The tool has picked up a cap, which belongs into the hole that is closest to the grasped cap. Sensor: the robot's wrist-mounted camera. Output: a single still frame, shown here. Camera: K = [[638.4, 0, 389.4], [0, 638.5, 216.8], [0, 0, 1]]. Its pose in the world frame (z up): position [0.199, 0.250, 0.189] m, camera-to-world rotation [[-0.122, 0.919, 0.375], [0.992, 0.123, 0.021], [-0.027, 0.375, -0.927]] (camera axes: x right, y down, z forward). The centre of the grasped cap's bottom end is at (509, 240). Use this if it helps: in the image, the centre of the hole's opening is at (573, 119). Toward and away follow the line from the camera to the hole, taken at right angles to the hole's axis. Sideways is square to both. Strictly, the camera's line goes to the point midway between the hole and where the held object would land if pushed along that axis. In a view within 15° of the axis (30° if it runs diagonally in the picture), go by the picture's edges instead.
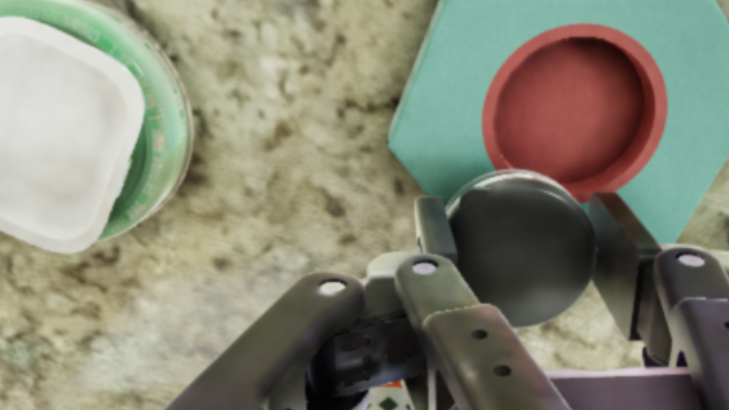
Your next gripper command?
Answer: Tilt the cap's back end 3 deg to the left and 4 deg further from the camera, pivoting on its leading end. Move the cap 0.0308 m to the right and 0.0174 m nearer to the camera. Then push it straight in.
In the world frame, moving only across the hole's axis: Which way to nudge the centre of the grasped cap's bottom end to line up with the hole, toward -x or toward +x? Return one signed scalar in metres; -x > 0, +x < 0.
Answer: 0.0332
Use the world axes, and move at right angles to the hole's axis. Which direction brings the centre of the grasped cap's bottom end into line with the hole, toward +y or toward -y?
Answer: +y
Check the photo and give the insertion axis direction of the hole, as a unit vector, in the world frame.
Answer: [0.00, 0.00, -1.00]
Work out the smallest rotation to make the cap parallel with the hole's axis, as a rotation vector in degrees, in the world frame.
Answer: [0, 5, 0]
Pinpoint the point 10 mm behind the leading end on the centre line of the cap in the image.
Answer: (515, 253)
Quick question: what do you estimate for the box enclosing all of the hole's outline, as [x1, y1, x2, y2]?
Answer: [494, 36, 655, 193]
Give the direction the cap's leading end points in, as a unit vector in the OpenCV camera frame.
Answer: [0.02, -0.29, 0.96]
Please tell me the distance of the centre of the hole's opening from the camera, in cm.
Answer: 17.9 cm
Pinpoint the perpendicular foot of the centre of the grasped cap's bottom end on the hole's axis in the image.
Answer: (582, 127)
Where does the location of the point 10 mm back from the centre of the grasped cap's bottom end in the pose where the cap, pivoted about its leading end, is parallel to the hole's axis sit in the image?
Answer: (515, 256)
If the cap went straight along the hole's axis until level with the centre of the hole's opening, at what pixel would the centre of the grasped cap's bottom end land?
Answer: (504, 227)
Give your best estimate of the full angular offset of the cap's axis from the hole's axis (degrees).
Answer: 5 deg
